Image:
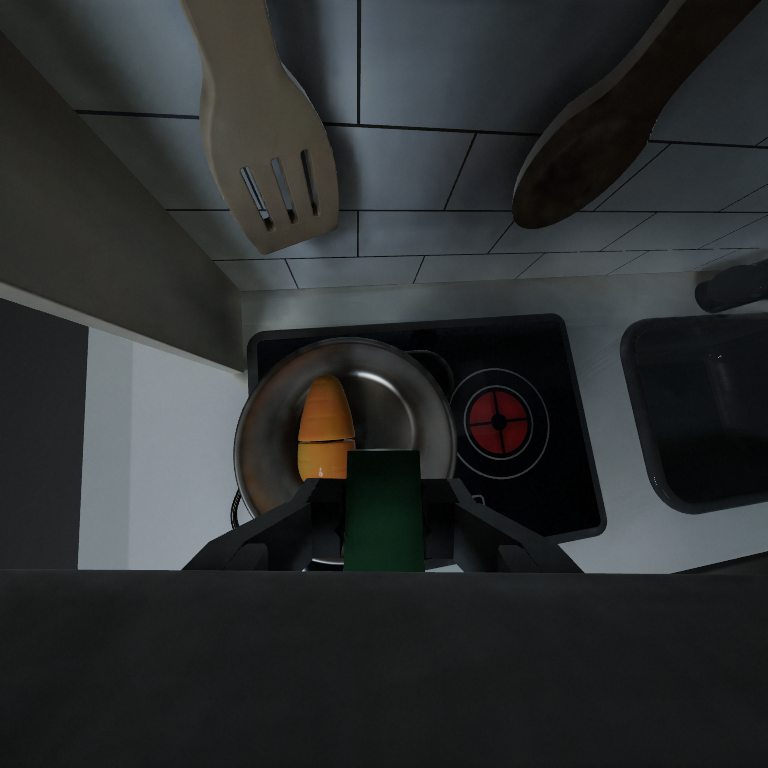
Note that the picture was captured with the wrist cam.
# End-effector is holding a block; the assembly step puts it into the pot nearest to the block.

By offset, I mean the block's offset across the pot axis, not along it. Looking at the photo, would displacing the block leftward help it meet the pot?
Yes
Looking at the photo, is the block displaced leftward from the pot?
No
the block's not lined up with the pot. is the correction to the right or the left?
to the left
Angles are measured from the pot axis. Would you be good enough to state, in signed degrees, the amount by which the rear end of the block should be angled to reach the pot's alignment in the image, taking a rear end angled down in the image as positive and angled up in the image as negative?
+7°
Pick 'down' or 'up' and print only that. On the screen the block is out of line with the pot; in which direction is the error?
down
